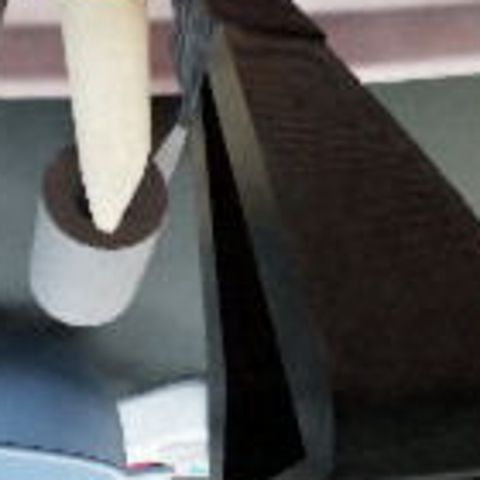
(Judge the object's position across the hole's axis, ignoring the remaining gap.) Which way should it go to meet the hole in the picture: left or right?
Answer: Left

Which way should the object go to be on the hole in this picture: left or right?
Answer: left

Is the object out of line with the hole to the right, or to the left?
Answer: right

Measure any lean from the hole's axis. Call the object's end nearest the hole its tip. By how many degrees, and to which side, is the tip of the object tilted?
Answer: 9.0° to the right

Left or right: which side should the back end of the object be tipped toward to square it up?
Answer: Right

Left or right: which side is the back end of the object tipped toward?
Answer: Left

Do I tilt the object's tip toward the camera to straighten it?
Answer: Yes.

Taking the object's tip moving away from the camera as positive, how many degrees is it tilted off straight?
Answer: 2.6°

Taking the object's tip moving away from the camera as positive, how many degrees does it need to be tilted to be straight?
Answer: -2.6°

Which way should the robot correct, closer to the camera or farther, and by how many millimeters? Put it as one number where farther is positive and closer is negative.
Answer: +3 mm

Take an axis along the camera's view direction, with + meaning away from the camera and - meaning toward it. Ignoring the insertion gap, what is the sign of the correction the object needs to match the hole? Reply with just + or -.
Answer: +
